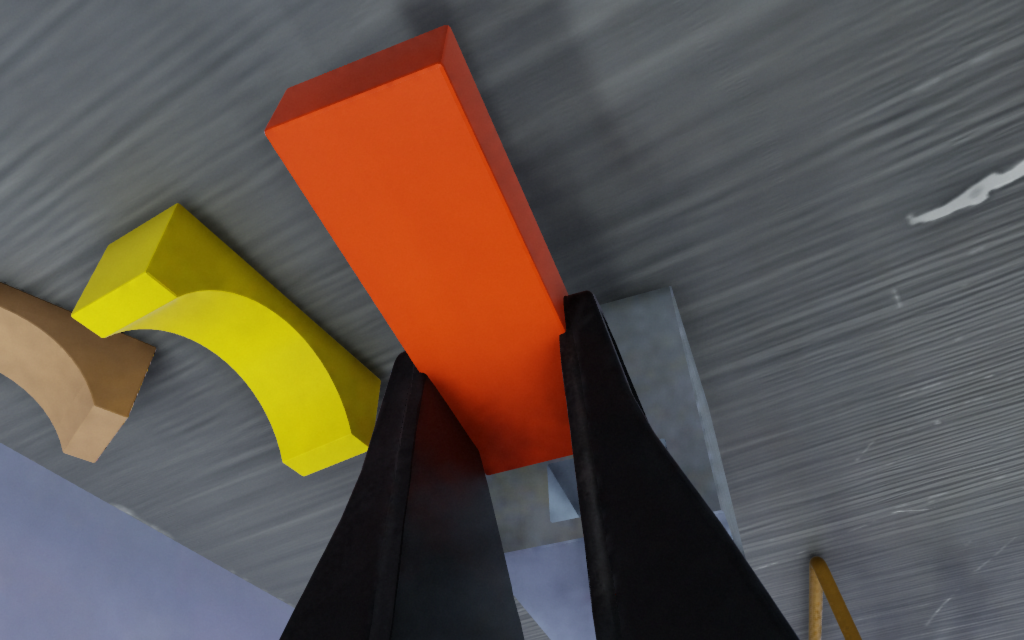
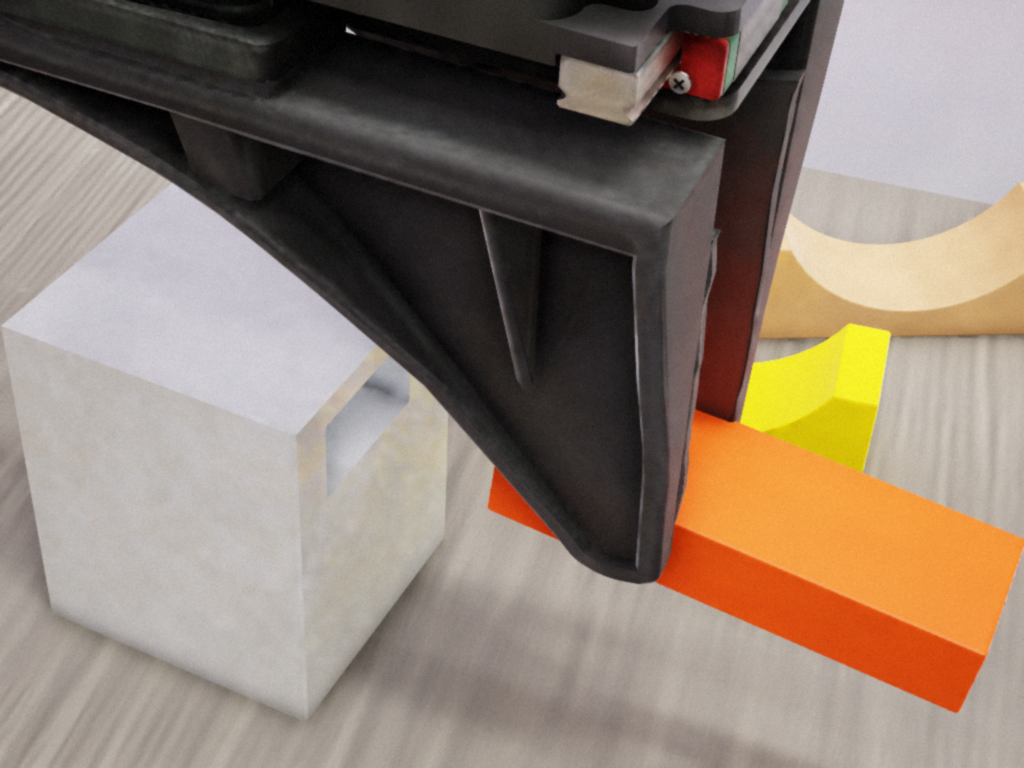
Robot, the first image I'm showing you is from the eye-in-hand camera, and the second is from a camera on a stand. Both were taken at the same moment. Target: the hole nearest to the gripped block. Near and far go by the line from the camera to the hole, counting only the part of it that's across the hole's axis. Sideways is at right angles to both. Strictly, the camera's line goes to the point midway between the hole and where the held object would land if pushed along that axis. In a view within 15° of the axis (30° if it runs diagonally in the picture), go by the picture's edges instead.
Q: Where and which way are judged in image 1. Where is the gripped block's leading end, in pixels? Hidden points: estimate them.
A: (549, 433)

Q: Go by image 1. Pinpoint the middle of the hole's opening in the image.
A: (608, 480)

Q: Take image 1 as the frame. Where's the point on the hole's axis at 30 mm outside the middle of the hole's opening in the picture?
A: (566, 398)

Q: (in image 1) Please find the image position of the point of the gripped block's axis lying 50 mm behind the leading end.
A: (440, 229)

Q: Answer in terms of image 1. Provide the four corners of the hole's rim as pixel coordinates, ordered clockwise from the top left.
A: (546, 464), (665, 437), (676, 497), (550, 523)

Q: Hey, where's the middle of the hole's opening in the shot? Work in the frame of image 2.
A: (369, 413)

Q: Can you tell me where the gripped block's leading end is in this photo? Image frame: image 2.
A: (526, 428)

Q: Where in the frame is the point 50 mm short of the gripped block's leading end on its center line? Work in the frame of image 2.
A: (825, 554)

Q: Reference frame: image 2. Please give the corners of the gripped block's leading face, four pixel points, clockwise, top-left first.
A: (565, 350), (553, 411), (485, 510), (496, 447)

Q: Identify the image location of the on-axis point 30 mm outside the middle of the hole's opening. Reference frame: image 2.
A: (537, 474)

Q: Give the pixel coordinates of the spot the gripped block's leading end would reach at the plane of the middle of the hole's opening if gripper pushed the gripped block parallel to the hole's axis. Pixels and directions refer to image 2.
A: (384, 378)

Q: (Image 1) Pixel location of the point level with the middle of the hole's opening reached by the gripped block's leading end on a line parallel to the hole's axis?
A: (587, 499)

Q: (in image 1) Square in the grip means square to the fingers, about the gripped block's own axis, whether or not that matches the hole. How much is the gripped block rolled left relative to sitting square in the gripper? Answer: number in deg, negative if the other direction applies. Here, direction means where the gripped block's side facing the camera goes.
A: -1

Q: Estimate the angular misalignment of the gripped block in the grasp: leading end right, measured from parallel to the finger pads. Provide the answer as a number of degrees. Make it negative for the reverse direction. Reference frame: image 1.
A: -1

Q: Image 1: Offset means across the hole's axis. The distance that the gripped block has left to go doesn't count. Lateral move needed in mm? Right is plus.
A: 6.0 mm

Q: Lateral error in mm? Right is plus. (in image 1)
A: -6.0 mm

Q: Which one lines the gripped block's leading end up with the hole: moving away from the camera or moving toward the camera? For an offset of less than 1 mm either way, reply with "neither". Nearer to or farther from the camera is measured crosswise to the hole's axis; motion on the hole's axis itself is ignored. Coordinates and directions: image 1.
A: Away

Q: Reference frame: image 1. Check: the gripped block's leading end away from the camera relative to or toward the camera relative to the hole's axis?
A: Toward

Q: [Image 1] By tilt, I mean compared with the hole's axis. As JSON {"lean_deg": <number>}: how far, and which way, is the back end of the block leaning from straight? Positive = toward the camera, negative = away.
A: {"lean_deg": -5}

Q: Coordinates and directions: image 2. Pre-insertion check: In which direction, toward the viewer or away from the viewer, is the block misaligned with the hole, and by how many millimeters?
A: Away from the viewer, 1.0 mm

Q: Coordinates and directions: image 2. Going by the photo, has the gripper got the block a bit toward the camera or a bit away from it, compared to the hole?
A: A bit away from the camera, 1.0 mm.
